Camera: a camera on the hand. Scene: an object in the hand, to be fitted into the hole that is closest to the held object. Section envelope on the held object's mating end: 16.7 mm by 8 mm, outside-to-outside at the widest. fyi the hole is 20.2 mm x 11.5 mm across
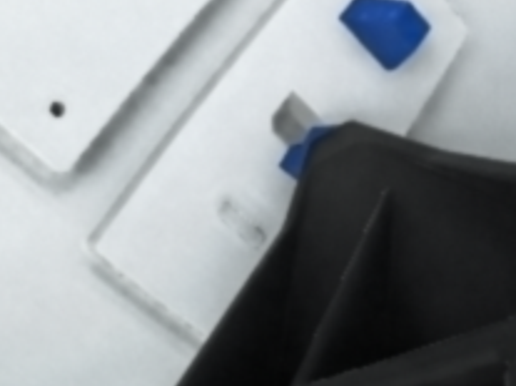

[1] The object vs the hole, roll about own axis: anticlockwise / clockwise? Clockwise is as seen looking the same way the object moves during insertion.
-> Anticlockwise

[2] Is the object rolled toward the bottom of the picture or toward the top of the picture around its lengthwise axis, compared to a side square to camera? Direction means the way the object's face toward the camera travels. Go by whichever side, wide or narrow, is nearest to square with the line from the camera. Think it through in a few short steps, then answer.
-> Across its leading end, its midline runs from (301, 185) to (315, 158)
Square to the camera, that would run from (308, 187) to (309, 155)
So it's rolled about 32° toward the top of the picture
Answer: Up

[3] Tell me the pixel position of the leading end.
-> (308, 171)

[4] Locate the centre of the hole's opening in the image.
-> (307, 133)

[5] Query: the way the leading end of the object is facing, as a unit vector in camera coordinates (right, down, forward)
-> [-0.63, -0.03, 0.78]

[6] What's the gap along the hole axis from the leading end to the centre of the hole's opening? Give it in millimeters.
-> 1.6 mm

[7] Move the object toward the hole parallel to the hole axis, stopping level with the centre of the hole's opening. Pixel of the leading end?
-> (305, 171)

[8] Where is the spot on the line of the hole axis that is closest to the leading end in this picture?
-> (310, 133)

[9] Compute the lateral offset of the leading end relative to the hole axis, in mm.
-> 9.3
